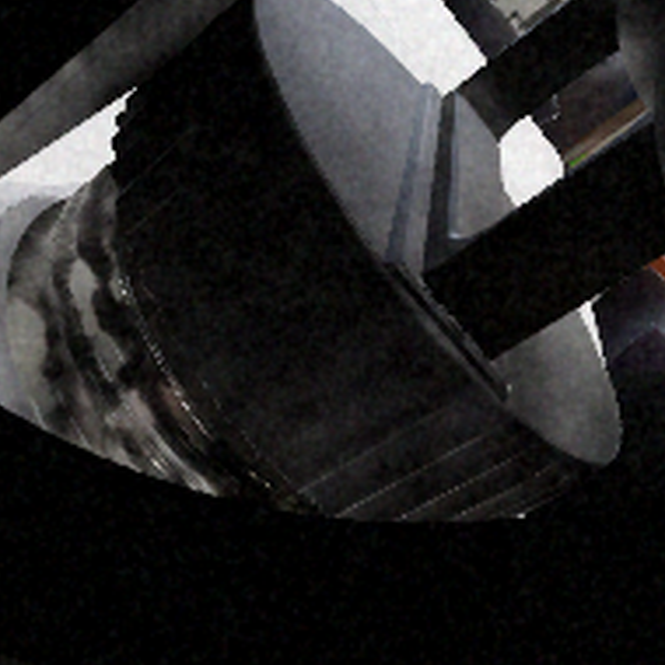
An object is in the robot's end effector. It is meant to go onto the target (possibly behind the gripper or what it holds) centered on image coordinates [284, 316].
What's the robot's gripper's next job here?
Shift the object 3 mm farther from the camera. Then guide it straight on.
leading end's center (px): (319, 296)
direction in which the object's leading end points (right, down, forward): [-0.77, 0.57, 0.28]
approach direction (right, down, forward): [-0.77, 0.57, 0.29]

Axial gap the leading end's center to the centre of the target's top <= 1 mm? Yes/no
no
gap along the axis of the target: 7 mm
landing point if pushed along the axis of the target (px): (279, 325)
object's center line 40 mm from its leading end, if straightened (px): (580, 109)
